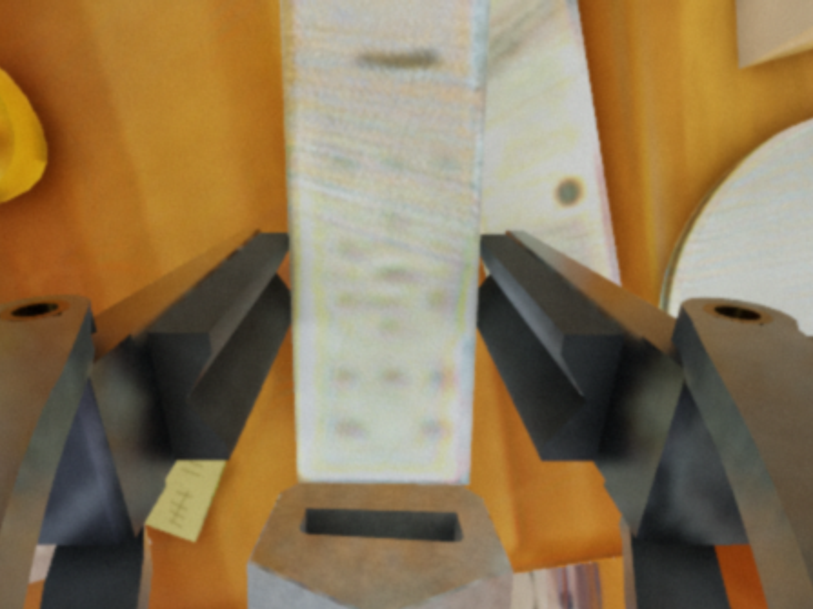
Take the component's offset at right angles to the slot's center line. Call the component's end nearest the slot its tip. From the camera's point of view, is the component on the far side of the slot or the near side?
The near side
